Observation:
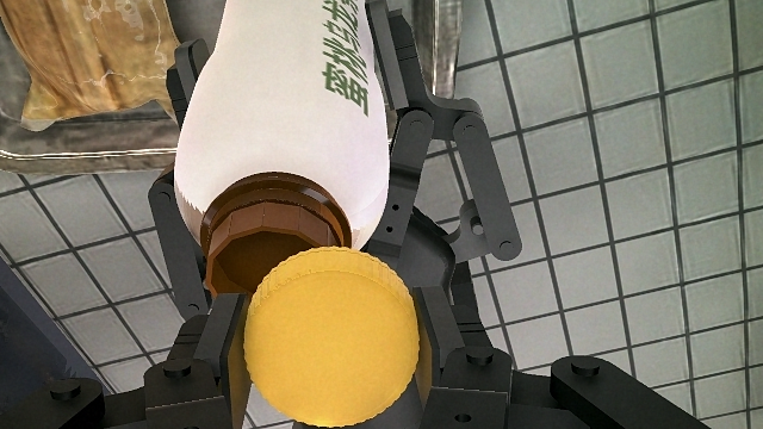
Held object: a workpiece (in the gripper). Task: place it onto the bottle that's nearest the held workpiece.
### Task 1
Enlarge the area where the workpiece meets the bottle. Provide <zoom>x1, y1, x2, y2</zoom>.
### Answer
<zoom>110, 19, 520, 429</zoom>
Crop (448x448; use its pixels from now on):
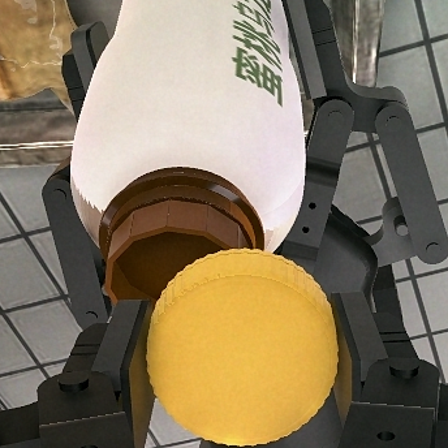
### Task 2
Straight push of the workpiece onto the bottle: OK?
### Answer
No. Swing the workpiece's back end 22° away from the camera, pivoting on its leading end. Move the workpiece 15.3 mm left and 4.0 mm away from the camera. Then push it straight on.
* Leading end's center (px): [243, 336]
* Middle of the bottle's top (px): [177, 284]
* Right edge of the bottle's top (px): [250, 288]
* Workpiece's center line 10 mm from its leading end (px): [242, 355]
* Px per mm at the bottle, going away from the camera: 3.2
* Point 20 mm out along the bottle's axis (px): [171, 346]
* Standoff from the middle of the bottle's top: 19.7 mm
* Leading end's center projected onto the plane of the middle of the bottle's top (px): [244, 274]
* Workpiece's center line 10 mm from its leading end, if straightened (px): [242, 371]
